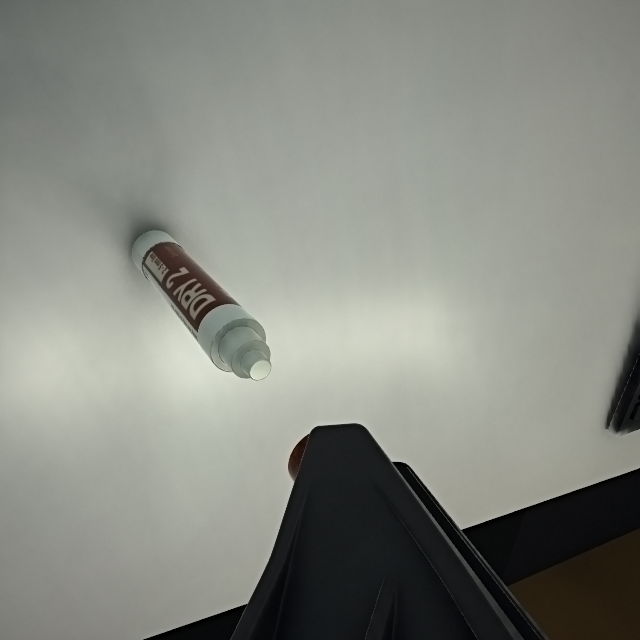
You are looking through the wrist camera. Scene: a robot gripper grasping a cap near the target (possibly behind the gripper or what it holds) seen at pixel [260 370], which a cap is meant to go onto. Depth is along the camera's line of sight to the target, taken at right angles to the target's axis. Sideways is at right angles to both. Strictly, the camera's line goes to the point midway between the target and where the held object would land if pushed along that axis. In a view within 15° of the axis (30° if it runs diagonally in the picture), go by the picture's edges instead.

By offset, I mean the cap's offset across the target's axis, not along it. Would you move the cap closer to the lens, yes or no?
Yes
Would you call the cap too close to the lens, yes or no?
No
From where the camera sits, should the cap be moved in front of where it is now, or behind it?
in front
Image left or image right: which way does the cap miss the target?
Image left
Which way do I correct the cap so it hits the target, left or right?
right
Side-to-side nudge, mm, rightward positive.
4 mm
